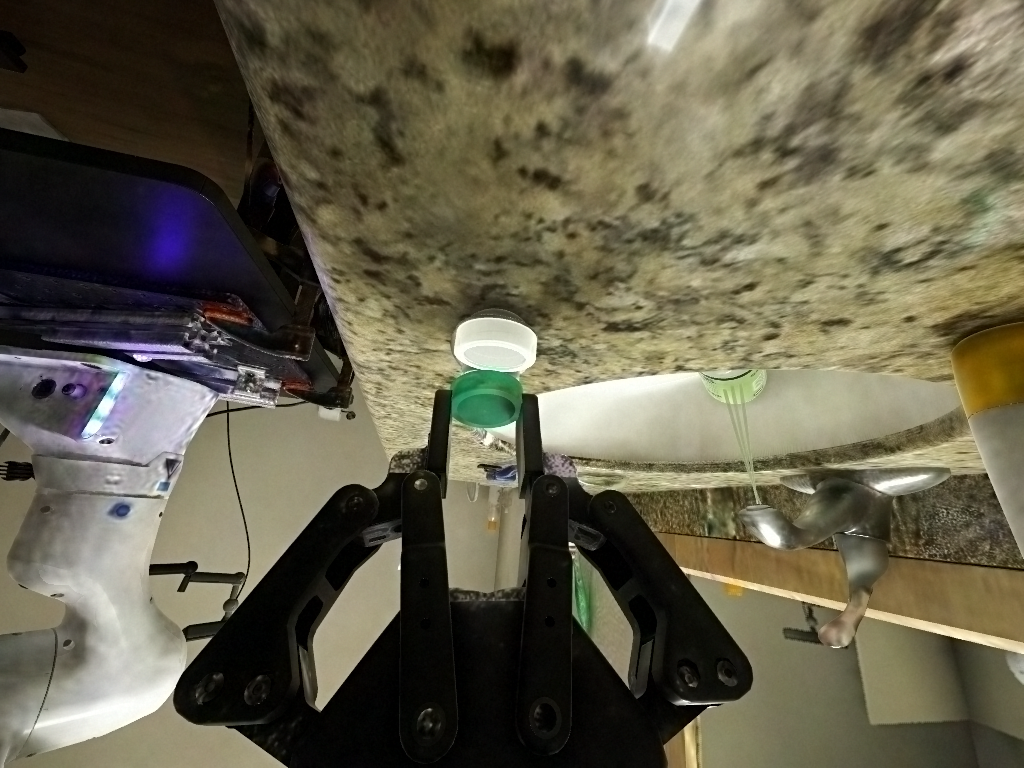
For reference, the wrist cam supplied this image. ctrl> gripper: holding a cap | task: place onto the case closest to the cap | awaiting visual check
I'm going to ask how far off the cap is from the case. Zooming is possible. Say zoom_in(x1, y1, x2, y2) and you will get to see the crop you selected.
zoom_in(420, 310, 550, 440)
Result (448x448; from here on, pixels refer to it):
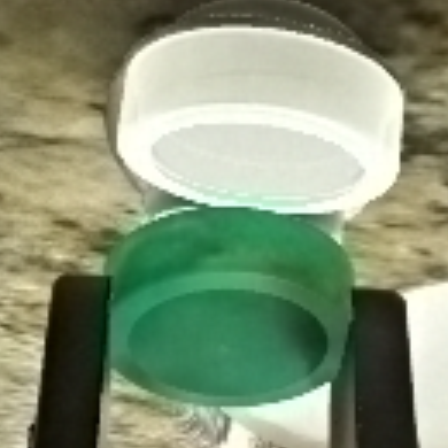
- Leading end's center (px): (229, 282)
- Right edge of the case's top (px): (341, 250)
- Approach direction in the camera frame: [0.08, -0.95, 0.31]
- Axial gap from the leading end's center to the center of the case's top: 9.9 mm
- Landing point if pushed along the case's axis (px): (238, 206)
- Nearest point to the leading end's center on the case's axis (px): (232, 310)
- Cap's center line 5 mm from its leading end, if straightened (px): (225, 322)

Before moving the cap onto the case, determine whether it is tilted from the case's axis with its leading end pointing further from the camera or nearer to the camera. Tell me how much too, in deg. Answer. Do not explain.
Further, 18°

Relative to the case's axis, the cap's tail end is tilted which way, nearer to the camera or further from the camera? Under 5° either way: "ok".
Nearer

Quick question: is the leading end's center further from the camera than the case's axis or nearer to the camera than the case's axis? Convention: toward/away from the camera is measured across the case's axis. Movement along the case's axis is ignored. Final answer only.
Nearer

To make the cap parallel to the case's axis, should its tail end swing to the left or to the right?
Left

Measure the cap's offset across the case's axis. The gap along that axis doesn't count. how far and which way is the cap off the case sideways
0.8 mm left

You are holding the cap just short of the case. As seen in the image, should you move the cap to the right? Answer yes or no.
Yes
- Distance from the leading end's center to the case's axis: 12.4 mm
